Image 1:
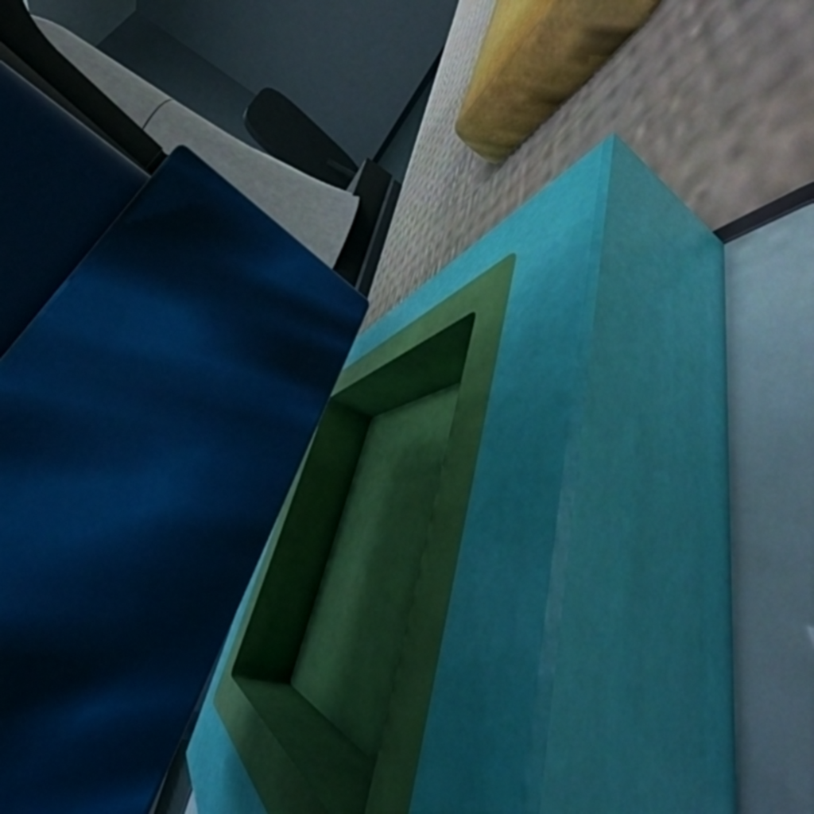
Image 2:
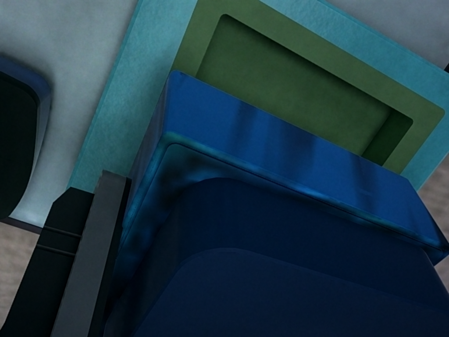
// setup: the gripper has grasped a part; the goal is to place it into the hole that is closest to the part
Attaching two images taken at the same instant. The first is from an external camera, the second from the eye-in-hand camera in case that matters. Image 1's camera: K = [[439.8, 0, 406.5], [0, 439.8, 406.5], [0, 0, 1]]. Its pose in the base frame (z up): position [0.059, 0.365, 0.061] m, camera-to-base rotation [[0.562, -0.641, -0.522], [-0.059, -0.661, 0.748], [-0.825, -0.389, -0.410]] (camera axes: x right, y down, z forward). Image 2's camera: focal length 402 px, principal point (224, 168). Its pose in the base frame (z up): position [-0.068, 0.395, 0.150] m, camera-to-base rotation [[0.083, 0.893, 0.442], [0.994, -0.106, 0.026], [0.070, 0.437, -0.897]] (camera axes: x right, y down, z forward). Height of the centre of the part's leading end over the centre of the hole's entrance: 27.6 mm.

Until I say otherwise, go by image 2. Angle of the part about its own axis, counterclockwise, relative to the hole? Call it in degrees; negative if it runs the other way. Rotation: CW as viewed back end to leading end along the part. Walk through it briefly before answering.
Across its leading end, its midline runs from (121, 177) to (337, 250)
Matched to the hole, that would run from (121, 177) to (337, 251)
So it's rolled about 0°
Answer: 0
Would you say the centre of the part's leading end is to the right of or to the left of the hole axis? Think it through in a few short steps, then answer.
Leading end at (239, 217), hole at (271, 161)
Gap along the axis ≈ 27.6 mm
Pushed straight in, it lands at (231, 172)
Its miss has a component of 41.8 px left
Scale that way ≈ 2.99 px/mm
Offset = 41.8 / 2.99 = 14.0 mm
Answer: Left
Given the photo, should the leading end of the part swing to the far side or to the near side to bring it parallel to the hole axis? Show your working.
If it were straight, the part would be seen about 34° from end-on
It's seen about 45° from end-on
Its back end leans 45 - 34 = 11° to the far side, so its leading end points to the near side
Answer: Far side
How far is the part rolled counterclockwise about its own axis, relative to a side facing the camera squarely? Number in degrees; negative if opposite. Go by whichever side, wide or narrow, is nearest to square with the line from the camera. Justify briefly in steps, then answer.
Across its leading end, its midline runs from (121, 177) to (337, 250)
Square to the camera, that would run from (119, 231) to (362, 204)
So it's rolled about 33° clockwise
Answer: -33
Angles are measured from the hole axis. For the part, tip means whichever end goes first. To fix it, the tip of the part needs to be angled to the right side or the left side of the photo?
It needs to be angled to the left side.
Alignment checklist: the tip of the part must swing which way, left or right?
left
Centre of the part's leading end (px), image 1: (161, 544)
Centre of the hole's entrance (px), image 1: (331, 524)
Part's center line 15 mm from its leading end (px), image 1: (43, 505)
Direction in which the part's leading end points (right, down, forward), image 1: [0.69, 0.49, 0.54]
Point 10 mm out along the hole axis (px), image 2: (277, 175)
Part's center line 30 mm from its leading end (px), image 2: (251, 316)
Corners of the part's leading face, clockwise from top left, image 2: (174, 67), (414, 175), (280, 307), (85, 256)
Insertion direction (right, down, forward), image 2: [-0.07, -0.44, 0.90]
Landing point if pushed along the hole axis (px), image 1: (333, 587)
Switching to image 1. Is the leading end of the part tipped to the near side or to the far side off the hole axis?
Far side
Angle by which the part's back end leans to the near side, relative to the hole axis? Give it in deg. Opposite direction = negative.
+11
